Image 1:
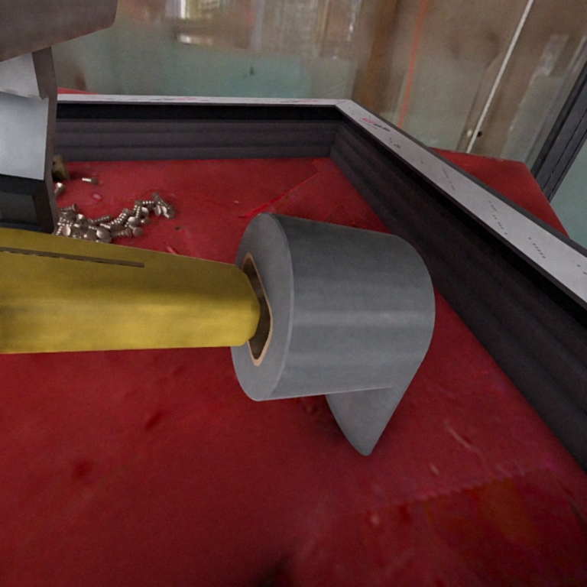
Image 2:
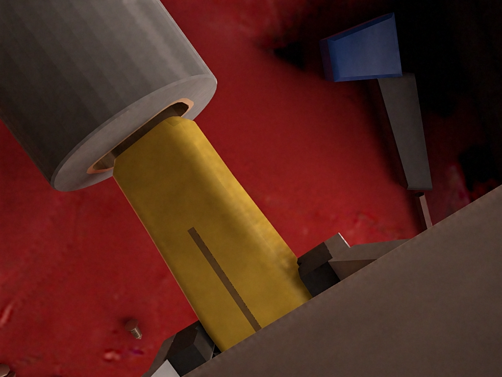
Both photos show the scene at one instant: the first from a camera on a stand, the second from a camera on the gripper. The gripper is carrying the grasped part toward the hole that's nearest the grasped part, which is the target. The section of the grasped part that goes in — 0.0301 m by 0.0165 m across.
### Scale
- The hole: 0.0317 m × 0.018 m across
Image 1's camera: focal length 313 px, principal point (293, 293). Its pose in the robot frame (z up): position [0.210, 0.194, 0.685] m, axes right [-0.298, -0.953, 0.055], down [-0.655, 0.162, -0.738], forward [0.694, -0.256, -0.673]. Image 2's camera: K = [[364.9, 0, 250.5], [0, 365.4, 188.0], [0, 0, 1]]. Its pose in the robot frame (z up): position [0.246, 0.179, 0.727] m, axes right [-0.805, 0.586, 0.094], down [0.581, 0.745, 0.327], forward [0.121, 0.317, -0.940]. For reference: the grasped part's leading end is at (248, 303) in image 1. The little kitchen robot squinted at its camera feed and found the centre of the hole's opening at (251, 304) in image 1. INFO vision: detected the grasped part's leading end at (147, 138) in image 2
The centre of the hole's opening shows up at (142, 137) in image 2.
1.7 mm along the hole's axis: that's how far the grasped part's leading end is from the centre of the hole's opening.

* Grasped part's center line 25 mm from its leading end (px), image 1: (153, 296)
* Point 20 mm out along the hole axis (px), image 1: (180, 302)
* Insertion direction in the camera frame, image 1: [0.90, 0.05, 0.44]
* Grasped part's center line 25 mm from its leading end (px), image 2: (196, 212)
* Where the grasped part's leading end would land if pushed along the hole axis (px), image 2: (143, 133)
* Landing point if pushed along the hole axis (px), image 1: (254, 303)
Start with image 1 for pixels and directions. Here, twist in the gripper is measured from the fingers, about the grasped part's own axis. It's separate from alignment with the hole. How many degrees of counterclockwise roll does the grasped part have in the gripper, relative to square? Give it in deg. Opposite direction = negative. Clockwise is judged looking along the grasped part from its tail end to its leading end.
12
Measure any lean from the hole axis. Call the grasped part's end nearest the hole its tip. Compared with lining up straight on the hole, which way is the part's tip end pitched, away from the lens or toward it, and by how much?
Toward the lens, 2°
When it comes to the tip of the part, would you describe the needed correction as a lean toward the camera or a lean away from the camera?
Away
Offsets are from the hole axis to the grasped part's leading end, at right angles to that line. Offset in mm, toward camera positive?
2.5 mm
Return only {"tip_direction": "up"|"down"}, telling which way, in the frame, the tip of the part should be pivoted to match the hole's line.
{"tip_direction": "up"}
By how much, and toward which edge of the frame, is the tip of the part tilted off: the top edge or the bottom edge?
2° toward the bottom edge
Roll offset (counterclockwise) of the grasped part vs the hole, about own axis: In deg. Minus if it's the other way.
11
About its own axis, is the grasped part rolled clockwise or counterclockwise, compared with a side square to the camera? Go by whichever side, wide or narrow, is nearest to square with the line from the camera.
Clockwise
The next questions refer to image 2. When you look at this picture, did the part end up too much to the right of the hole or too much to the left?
right
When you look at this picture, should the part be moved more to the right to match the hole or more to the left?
left
